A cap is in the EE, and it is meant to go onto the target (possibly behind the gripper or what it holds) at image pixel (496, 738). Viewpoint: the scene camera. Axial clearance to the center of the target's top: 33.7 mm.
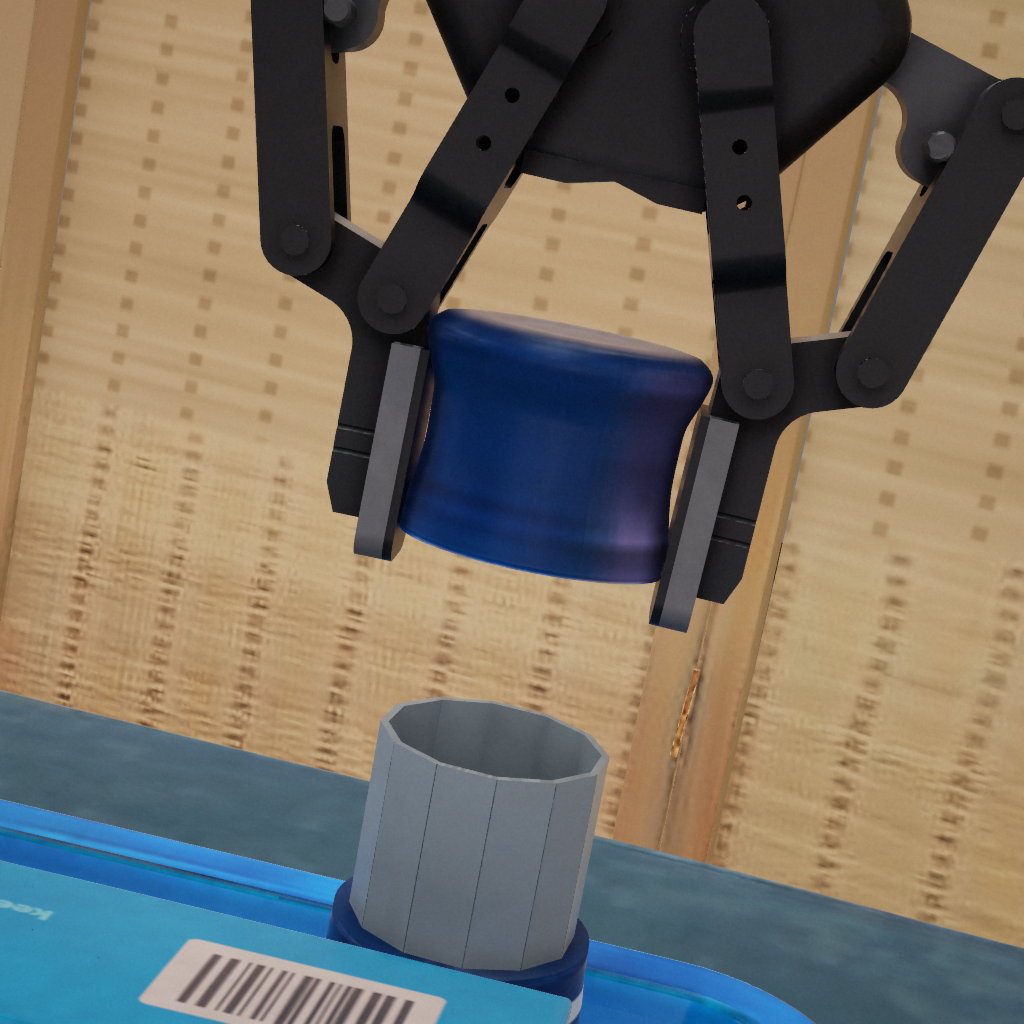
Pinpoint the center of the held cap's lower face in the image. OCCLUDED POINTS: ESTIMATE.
[531, 548]
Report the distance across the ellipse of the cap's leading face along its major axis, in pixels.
269 px
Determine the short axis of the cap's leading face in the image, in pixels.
45 px
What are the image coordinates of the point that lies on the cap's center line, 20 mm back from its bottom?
[553, 436]
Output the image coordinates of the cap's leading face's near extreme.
[527, 572]
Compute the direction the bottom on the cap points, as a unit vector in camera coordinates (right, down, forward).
[-0.19, 0.97, 0.15]
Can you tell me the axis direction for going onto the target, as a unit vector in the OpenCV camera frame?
[-0.18, 0.96, 0.23]
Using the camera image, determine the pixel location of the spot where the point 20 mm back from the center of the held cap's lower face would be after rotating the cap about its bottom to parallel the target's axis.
[551, 438]
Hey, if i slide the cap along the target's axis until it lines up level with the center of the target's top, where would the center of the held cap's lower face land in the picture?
[497, 729]
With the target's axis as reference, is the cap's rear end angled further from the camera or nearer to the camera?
Further
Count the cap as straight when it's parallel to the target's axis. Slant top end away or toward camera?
toward
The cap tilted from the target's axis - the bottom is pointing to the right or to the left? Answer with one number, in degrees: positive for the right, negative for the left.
-1
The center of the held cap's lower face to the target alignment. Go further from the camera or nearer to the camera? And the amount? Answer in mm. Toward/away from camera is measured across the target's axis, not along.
Nearer, 4.8 mm
